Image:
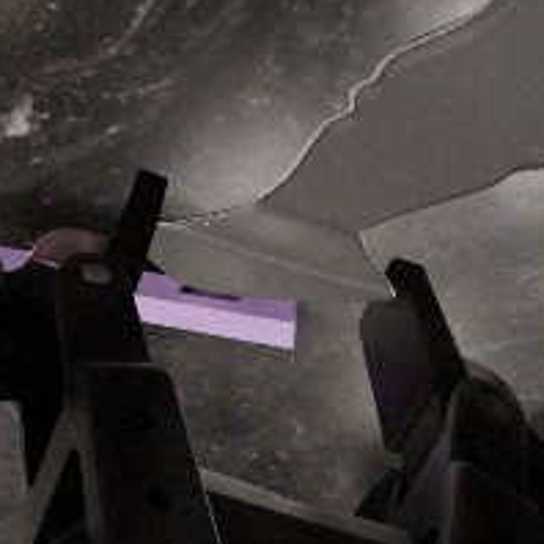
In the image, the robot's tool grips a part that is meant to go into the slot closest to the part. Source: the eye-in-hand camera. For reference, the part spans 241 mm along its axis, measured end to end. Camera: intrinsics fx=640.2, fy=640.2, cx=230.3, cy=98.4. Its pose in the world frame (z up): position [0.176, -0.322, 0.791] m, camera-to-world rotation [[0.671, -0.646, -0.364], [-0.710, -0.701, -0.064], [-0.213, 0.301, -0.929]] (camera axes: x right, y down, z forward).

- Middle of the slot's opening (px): (209, 293)
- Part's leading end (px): (195, 287)
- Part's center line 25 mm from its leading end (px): (208, 278)
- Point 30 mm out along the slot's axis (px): (202, 261)
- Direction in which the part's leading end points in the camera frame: [-0.22, 0.38, 0.90]
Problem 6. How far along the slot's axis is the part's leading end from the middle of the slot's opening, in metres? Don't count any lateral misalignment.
Unclear at this size: about 0.000 to 0.007 m. A closer look would help.
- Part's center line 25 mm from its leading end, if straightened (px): (188, 259)
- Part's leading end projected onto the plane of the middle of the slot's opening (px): (196, 290)
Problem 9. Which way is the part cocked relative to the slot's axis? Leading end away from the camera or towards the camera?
Away
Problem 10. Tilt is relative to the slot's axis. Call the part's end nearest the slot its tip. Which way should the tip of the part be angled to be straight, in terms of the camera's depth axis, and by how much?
Toward the camera, 19°
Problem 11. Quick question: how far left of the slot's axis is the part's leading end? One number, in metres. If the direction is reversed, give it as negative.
0.004
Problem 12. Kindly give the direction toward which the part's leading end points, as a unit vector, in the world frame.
[-0.72, -0.17, -0.67]
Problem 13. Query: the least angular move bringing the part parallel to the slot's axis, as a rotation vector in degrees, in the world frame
[-15, 2, 16]
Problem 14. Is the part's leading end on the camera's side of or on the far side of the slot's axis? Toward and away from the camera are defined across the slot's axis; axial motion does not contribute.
Far side
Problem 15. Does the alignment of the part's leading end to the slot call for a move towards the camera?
Yes
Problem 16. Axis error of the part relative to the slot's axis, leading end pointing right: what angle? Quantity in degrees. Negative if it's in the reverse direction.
-12
